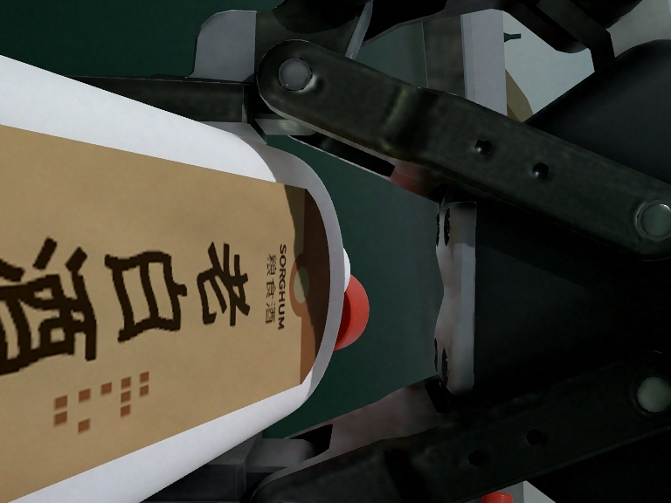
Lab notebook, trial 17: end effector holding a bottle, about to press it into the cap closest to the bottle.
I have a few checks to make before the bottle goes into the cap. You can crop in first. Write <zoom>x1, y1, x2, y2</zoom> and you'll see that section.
<zoom>90, 120, 430, 460</zoom>
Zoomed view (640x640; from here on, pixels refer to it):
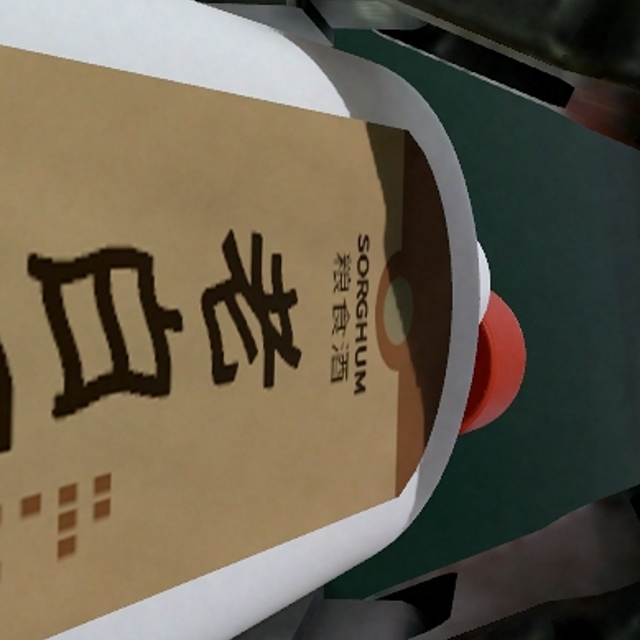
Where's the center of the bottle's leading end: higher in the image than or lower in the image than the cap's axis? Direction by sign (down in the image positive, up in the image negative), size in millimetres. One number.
-13.0
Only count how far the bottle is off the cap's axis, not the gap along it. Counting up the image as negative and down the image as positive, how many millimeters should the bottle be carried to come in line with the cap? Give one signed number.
+13.0 mm
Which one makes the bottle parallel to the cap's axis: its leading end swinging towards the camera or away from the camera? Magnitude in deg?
towards, 2.0°
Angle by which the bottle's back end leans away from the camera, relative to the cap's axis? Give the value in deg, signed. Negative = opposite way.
-2.0
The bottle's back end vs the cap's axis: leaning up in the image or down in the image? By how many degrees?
down, 1.6°
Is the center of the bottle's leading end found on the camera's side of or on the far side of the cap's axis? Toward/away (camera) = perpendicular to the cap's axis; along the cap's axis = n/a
camera's side
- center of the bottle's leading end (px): (423, 282)
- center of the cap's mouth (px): (417, 360)
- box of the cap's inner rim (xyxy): [348, 284, 488, 437]
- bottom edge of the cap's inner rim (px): (424, 437)
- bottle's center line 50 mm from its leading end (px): (275, 295)
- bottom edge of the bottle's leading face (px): (431, 354)
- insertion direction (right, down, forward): [0.38, 0.02, 0.93]
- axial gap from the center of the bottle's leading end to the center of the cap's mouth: 10.4 mm
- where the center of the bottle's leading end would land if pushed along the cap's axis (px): (448, 282)
